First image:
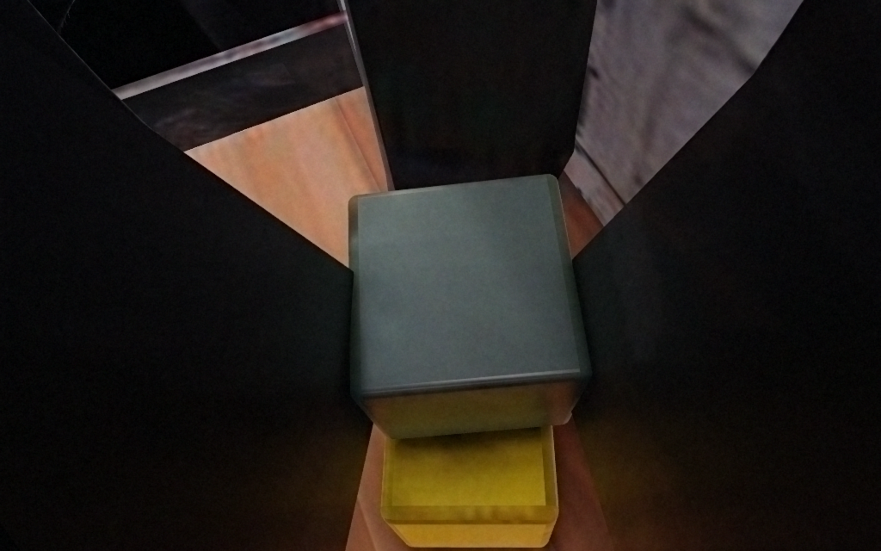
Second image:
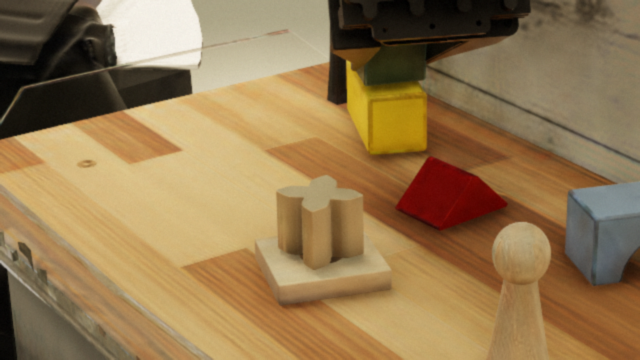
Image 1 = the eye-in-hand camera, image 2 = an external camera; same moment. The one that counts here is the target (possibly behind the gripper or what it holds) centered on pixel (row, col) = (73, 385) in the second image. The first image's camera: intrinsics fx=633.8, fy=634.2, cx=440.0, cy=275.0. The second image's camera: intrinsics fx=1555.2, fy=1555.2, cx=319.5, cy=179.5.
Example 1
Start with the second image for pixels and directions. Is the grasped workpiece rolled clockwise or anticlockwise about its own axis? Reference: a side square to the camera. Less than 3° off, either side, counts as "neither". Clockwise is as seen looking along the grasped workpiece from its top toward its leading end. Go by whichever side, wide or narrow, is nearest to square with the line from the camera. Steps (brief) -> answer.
Across its leading end, its midline runs from (356,74) to (417,67)
Square to the camera, that would run from (355,70) to (418,71)
So it's rolled about 16° anticlockwise
Answer: anticlockwise
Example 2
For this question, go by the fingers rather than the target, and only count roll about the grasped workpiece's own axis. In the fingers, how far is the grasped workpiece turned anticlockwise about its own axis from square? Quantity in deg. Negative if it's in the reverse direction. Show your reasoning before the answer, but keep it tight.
Across its leading end, its midline runs from (356,74) to (417,67)
Square in the fingers, that would run from (356,73) to (417,68)
So it's rolled about 2° anticlockwise
Answer: 2
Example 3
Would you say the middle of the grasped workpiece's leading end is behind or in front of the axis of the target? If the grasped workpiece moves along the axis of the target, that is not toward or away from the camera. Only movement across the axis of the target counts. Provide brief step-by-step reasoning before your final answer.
The second image: leading end at (387,71), target at (385,73)
The first image: leading end at (468,346), target at (466,339)
Let g be the gap along the axis, d the offset away from the second image's camera, and s the offset to the right in the second image
s ≈ 0.8 mm
In the second image it looks 1.1 mm out along the axis: 0.94 g + 0.34 d = 1.1
In the first image it looks -1.2 mm out along the axis: 0.42 g + 0.87 d - 0.27 s = -1.2
Solving: g = 1.9 mm, d = -2.1 mm
Answer: in front
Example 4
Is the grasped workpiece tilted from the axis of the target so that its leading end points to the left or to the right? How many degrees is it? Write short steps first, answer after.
Leading end at (387,71)
10 mm back along its center line: (387,51)
If it were straight, that would be at (386,51)
The difference has a component of 0.5 px to the right
At about 2.12 px/mm, that's 0.5 / 2.12 = 0.2 mm
Its top leans asin(0.2 / 10) = 1° that way, so its leading end points to the left
Answer: left, 1°
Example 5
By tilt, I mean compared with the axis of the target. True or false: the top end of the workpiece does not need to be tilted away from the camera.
False
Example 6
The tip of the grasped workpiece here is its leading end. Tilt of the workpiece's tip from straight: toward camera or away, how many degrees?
Away, 6°
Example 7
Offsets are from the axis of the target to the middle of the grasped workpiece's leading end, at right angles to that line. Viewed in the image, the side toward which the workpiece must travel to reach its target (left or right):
Left
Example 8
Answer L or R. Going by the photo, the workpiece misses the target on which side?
R
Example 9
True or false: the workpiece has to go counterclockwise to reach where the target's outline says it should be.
False.
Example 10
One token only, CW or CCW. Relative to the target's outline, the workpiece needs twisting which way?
CW
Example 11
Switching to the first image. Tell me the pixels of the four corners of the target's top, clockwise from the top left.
(397,205), (535,200), (559,519), (378,519)
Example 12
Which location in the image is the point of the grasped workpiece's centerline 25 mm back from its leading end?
(460,289)
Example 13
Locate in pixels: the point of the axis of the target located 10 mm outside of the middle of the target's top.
(463,314)
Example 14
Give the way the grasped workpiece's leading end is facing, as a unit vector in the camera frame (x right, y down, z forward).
[0.09, 0.42, 0.91]
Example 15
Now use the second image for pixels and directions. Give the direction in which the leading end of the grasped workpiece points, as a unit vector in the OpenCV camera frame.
[0.00, 0.87, 0.49]
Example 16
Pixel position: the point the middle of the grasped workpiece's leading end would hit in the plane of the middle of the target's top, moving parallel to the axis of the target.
(387,75)
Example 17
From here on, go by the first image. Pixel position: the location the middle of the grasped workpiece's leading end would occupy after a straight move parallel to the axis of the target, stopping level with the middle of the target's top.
(469,351)
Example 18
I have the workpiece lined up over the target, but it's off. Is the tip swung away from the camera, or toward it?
Away from the camera.
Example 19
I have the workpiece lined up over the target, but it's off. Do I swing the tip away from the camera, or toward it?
Toward the camera.
